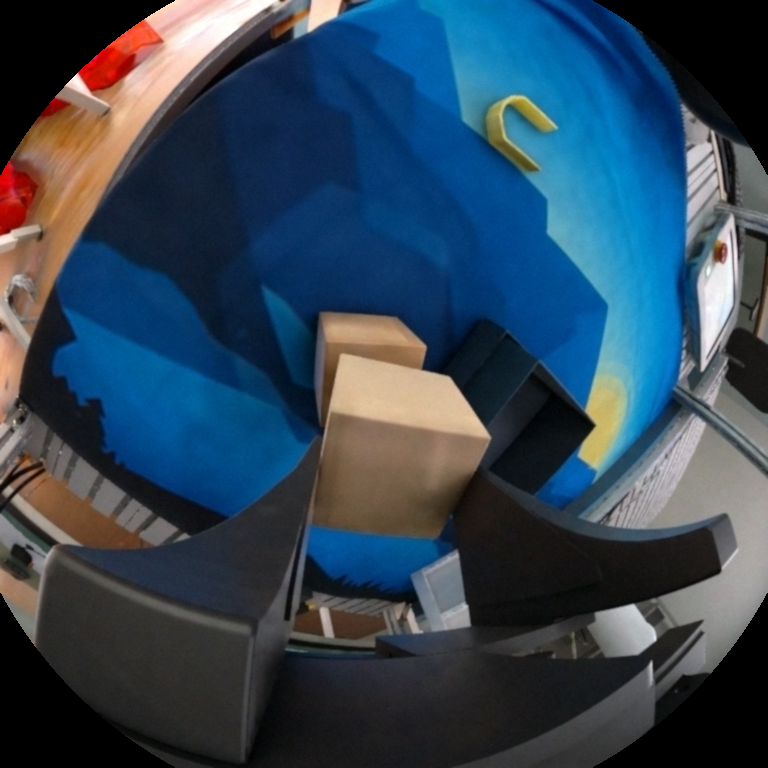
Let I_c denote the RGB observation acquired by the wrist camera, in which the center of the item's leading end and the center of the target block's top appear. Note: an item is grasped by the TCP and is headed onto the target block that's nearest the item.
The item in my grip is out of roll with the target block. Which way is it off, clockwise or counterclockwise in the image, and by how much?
Clockwise, by 5.9°.

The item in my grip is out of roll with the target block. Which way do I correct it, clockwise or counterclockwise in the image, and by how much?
Counterclockwise, by 5.9°.

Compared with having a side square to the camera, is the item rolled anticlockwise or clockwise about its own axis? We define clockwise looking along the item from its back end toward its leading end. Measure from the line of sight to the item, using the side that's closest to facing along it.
clockwise

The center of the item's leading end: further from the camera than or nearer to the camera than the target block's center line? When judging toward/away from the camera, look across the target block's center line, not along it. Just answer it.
further

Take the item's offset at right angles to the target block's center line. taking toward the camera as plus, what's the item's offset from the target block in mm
-4 mm

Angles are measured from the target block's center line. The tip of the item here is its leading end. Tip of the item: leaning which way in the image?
Right

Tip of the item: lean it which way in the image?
Left

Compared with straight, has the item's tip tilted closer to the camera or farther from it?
Farther from the camera.

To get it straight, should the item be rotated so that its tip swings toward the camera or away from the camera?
Toward the camera

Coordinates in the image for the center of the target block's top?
(371,388)

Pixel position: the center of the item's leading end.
(383,414)

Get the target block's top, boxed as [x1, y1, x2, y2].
[319, 340, 427, 428]

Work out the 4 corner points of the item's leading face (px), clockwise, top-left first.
(340,352), (450,376), (417,463), (322,448)

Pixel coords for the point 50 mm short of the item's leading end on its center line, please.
(392,474)

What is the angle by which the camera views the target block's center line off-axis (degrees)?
33.2°

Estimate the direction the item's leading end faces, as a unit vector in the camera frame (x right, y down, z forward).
[-0.08, -0.40, 0.91]

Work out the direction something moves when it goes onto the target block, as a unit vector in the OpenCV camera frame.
[-0.26, -0.49, 0.83]

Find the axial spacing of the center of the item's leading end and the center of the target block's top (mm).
23 mm

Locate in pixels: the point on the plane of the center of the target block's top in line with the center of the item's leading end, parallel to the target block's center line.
(373,393)

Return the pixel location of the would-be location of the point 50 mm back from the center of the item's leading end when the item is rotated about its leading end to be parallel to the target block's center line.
(413,480)
